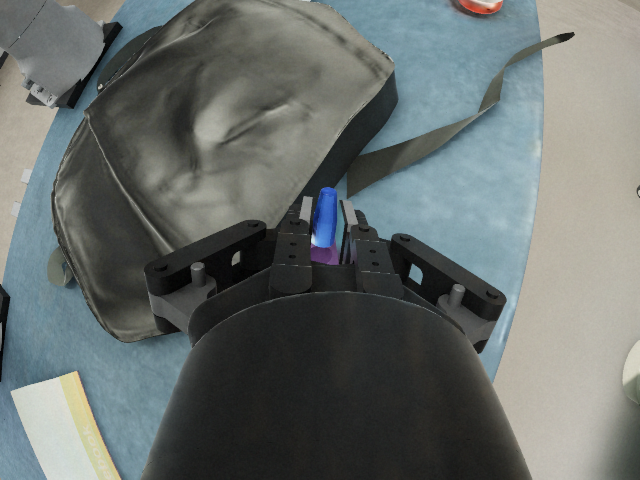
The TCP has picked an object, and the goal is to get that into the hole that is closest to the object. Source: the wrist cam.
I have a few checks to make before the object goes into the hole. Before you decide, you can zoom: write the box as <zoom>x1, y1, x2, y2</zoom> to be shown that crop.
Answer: <zoom>250, 170, 370, 290</zoom>
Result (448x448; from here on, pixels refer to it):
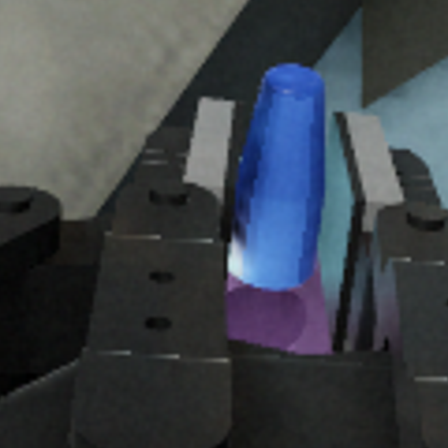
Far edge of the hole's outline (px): (244, 285)
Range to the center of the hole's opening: 20.5 cm
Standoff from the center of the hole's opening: 12.7 mm
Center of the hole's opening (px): (251, 321)
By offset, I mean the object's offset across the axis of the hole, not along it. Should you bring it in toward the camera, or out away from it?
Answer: Out away from it
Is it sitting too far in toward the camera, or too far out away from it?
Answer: Too far in toward the camera
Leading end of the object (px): (270, 263)
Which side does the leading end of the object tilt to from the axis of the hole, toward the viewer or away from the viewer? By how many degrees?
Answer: Toward, 1°
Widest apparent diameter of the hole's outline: 113 px
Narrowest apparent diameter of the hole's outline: 75 px
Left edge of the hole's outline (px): (196, 333)
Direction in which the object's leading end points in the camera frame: [-0.10, 0.80, 0.59]
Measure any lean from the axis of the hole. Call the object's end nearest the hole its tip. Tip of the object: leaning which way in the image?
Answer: Left
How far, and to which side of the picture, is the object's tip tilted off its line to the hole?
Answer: 16° to the left
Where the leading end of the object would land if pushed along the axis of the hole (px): (282, 321)
